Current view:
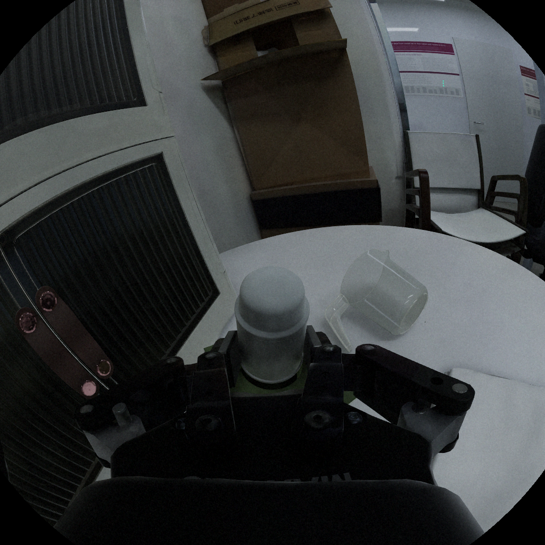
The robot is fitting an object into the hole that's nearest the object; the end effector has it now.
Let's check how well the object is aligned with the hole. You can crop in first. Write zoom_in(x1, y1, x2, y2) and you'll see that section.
zoom_in(160, 180, 390, 410)
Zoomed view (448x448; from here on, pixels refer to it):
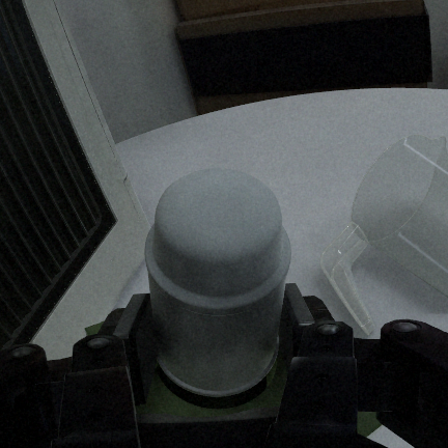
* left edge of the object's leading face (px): [155, 331]
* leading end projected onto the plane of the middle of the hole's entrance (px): [214, 347]
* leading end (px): [216, 340]
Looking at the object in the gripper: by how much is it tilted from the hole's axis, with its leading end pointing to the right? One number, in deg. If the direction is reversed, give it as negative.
+3
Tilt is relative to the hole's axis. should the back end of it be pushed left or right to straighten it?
right
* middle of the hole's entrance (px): [215, 352]
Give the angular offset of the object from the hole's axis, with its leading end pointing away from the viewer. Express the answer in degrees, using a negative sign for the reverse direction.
+6
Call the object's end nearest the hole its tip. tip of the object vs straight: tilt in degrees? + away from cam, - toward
+6°
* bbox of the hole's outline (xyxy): [152, 303, 276, 409]
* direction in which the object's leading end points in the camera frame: [-0.03, 0.73, 0.69]
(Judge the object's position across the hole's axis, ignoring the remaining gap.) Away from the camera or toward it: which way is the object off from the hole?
away
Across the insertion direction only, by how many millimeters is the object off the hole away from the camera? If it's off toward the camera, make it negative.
+2 mm
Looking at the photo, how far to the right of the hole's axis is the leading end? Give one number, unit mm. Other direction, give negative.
-1
